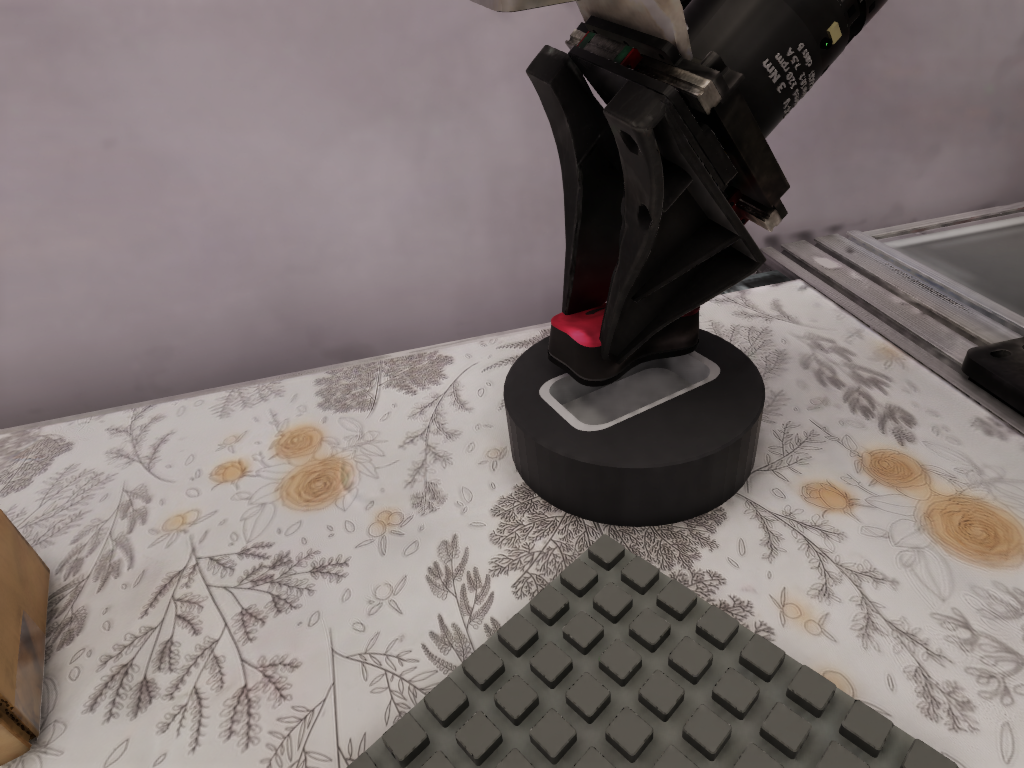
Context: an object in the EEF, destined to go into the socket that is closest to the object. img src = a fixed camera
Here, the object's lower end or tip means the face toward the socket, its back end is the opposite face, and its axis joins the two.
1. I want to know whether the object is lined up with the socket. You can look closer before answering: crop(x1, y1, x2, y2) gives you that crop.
crop(430, 160, 750, 480)
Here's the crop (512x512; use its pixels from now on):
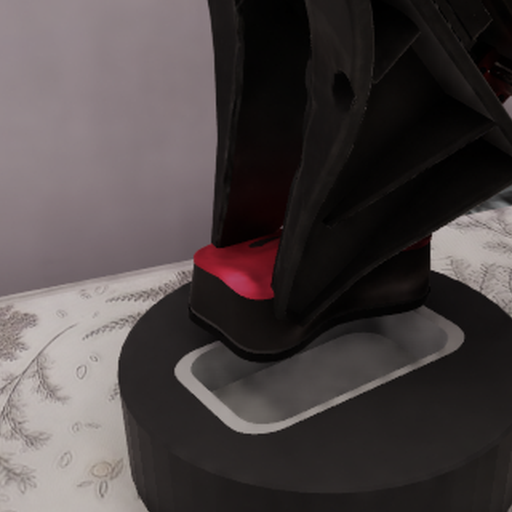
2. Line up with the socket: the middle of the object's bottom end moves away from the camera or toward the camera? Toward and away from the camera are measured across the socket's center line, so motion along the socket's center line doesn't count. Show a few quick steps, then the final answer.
Lower end at [309, 305], socket at [318, 351]
Gap along the axis ≈ 8.6 mm
Pushed straight in, it lands at [309, 327]
Its miss has a component of 24.2 px away from the camera
Scale that way ≈ 1.76 px/mm
Offset = 24.2 / 1.76 = 13.8 mm
Answer: Toward
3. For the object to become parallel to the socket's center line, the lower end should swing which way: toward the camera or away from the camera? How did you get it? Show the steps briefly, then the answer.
Lower end at [309, 305]
10 mm back along its center line: [312, 278]
If it were straight, that would be at [309, 278]
The difference has a component of 0.5 px away from the camera
At about 1.63 px/mm, that's 0.5 / 1.63 = 0.3 mm
Its back end leans asin(0.3 / 10) = 2° that way, so its lower end points toward the camera
Answer: Away
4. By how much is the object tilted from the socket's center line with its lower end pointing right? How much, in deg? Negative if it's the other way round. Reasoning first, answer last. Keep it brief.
Lower end at [309, 305]
10 mm back along its center line: [312, 278]
If it were straight, that would be at [309, 278]
The difference has a component of 2.8 px right
At about 3.23 px/mm, that's 2.8 / 3.23 = 0.9 mm
Its back end leans asin(0.9 / 10) = 5° that way, so its lower end points left
Answer: -5
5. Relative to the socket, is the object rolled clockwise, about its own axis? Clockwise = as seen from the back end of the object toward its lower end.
No
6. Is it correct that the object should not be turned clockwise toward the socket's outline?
No
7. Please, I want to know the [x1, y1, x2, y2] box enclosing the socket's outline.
[178, 283, 462, 434]
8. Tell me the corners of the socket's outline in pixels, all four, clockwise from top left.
[178, 362], [370, 283], [462, 340], [256, 434]
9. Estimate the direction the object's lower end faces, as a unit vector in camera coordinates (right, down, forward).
[0.01, 0.83, 0.56]
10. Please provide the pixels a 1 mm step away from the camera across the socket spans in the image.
1.8
